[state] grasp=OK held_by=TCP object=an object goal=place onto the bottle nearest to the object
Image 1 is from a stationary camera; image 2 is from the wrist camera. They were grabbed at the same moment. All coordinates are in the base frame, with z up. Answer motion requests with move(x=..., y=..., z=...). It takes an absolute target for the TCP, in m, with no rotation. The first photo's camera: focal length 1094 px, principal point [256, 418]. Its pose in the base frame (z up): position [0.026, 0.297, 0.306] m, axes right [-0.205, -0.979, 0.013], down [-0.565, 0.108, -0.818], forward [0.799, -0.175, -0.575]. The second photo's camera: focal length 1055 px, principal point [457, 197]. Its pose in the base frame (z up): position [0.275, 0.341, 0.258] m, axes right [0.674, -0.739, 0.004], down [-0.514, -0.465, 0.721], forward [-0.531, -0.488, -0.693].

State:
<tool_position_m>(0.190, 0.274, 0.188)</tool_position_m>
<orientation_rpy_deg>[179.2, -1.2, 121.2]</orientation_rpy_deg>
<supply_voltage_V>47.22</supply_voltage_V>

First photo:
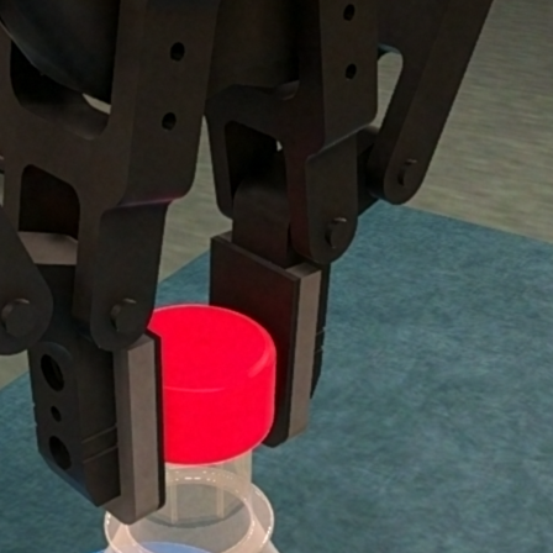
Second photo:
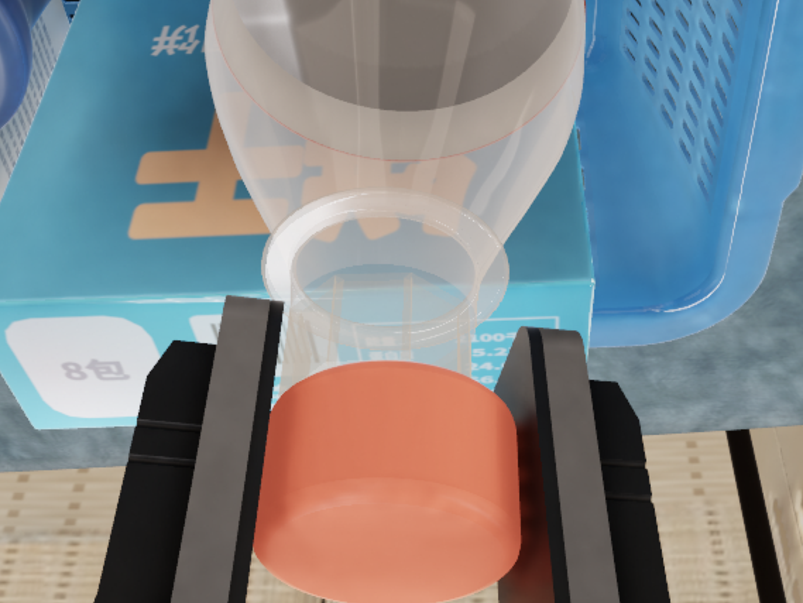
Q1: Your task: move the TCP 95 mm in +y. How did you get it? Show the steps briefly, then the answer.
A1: Now at (0.190, 0.274, 0.188)
Move by (0.000, 0.095, 0.000)
x: 0.190 + 0.000 = 0.190
y: 0.274 + 0.095 = 0.369
z: 0.188 + 0.000 = 0.188
=> move(x=0.190, y=0.369, z=0.188)
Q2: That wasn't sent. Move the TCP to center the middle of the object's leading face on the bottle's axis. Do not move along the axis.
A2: move(x=0.189, y=0.275, z=0.188)
